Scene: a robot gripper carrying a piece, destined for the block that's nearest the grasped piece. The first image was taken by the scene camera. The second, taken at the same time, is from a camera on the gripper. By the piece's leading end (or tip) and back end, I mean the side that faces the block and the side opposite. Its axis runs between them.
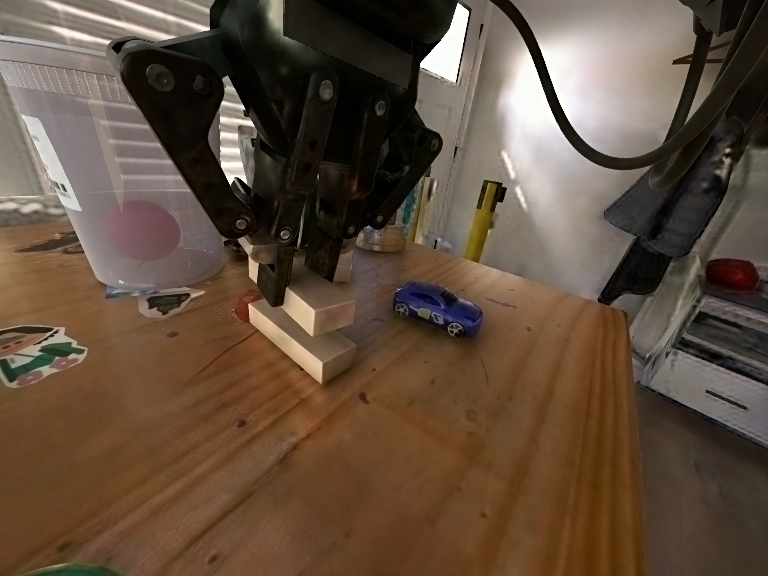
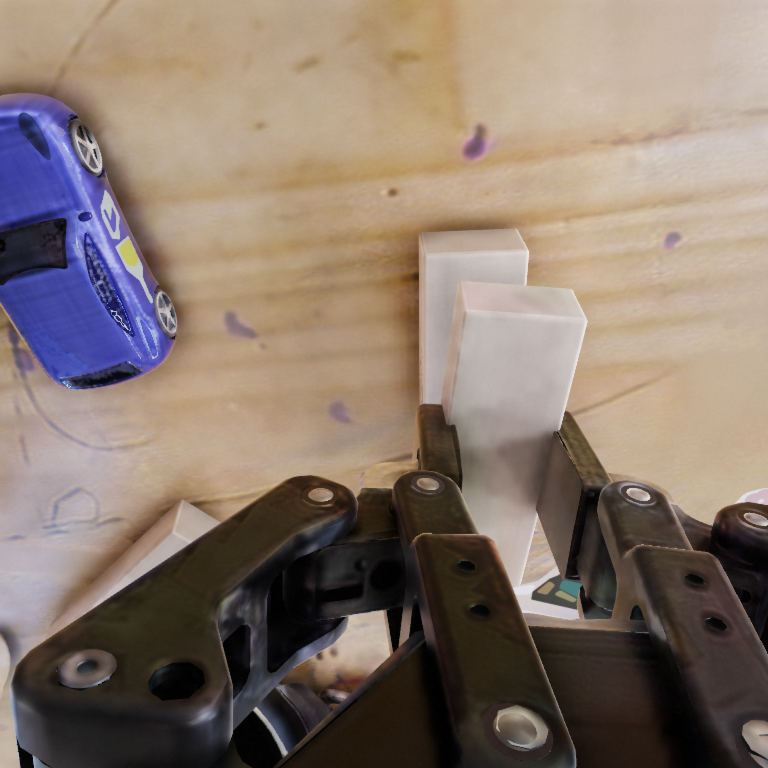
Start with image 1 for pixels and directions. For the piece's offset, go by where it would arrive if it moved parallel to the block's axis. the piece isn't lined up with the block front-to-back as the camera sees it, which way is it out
forward, toward the camera

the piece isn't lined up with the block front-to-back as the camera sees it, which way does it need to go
back, away from the camera

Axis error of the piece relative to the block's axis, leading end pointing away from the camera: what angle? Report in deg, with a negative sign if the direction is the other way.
-1

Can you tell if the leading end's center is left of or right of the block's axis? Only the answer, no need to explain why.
Left

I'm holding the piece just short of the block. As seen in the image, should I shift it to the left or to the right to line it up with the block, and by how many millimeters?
To the right, 1.3 mm

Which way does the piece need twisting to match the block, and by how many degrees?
Counterclockwise, 6°

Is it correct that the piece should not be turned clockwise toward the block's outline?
Yes

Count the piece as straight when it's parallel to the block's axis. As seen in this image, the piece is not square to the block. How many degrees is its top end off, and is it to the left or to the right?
2 degrees, to the right

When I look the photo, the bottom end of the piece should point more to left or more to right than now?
right
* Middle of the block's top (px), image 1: (298, 322)
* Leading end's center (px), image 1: (296, 298)
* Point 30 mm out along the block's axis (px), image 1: (298, 277)
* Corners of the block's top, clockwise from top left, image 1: (247, 303), (282, 292), (357, 344), (321, 363)
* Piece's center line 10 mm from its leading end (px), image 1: (297, 282)
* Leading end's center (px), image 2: (488, 427)
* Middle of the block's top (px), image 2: (471, 389)
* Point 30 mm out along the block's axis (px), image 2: (489, 463)
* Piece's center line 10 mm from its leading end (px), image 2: (493, 453)
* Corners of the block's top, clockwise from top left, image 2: (422, 255), (531, 250), (510, 497), (422, 502)
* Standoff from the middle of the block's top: 16.9 mm
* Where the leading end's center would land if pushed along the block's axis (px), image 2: (477, 388)
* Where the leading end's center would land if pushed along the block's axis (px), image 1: (296, 323)
